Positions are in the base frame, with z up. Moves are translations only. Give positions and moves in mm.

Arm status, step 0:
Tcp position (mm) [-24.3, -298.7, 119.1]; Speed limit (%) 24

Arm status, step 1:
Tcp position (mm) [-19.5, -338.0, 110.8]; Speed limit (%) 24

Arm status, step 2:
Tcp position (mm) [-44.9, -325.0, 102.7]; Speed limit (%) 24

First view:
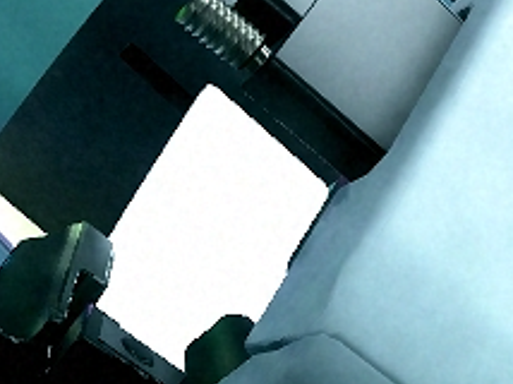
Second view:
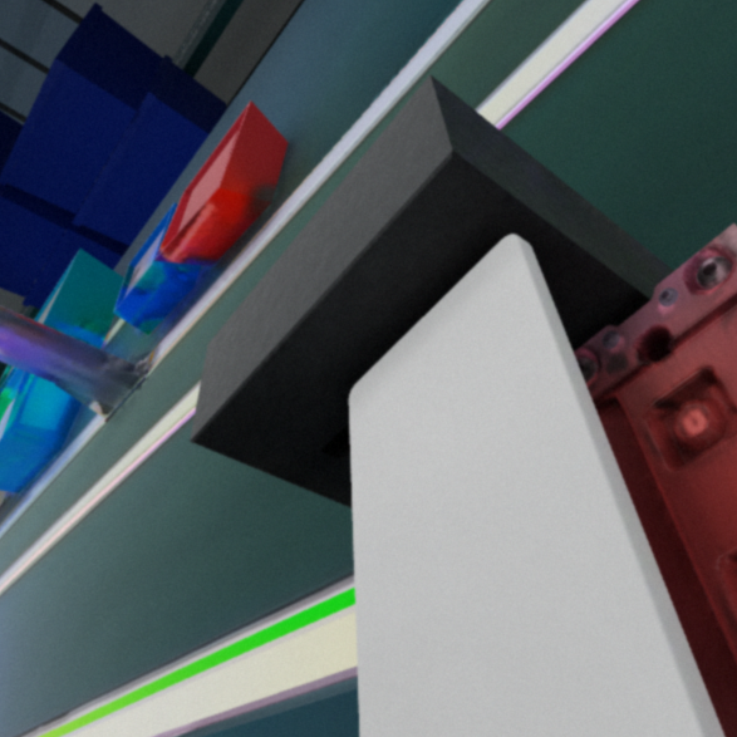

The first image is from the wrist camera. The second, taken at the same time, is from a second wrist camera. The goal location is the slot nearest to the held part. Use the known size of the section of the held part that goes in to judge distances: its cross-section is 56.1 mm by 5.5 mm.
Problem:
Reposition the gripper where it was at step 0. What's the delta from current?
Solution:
[20.6, 26.3, 16.4]

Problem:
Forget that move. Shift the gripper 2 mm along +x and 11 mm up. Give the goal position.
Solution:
[-42.9, -325.0, 113.7]
